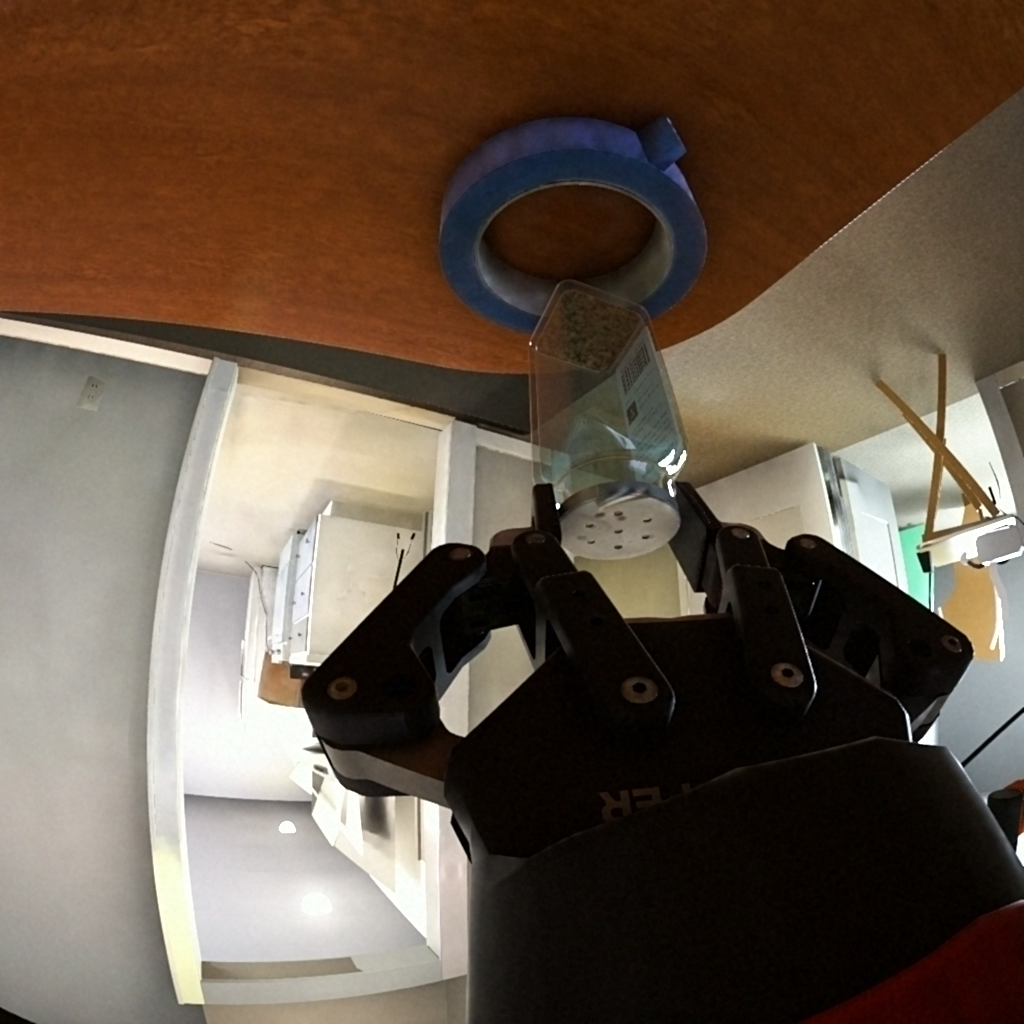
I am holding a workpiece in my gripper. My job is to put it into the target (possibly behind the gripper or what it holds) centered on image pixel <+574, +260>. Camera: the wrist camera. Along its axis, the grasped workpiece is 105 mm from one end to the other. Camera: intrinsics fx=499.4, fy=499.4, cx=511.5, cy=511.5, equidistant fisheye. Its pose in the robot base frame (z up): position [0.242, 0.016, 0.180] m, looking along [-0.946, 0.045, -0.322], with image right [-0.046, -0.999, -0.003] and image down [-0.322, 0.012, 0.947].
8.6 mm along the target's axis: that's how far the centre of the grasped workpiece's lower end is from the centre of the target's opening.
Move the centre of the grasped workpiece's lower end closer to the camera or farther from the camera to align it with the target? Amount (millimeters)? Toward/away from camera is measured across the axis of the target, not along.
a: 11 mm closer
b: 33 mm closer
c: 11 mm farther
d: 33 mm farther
b

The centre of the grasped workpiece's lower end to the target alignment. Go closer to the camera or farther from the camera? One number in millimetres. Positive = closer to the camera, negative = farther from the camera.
33

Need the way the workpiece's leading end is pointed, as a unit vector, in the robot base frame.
[-0.25, 0.00, -0.97]

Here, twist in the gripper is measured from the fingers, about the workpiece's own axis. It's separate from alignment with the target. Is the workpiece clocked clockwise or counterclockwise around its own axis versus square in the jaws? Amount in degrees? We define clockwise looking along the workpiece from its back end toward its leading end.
Clockwise, 21°

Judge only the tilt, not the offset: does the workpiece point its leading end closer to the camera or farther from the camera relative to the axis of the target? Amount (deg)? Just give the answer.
Farther, 14°

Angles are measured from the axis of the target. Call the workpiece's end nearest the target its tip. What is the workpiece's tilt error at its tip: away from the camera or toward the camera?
The tip is off by 14° away from the camera.

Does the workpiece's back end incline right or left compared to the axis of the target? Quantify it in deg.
Right, 2°

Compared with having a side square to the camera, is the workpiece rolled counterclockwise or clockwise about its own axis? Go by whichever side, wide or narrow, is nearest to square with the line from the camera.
Clockwise

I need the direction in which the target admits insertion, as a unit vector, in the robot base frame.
[0.00, 0.00, -1.00]
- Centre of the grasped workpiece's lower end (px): (586,326)
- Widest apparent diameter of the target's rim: 191 px
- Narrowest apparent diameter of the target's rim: 134 px
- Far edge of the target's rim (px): (581,320)
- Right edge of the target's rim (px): (669,254)
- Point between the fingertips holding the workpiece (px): (609,504)
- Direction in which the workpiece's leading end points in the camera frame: [0.01, -0.84, 0.55]
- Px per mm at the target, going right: 2.5
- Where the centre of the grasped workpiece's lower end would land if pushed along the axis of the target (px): (584,312)
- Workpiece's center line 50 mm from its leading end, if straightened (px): (595,423)
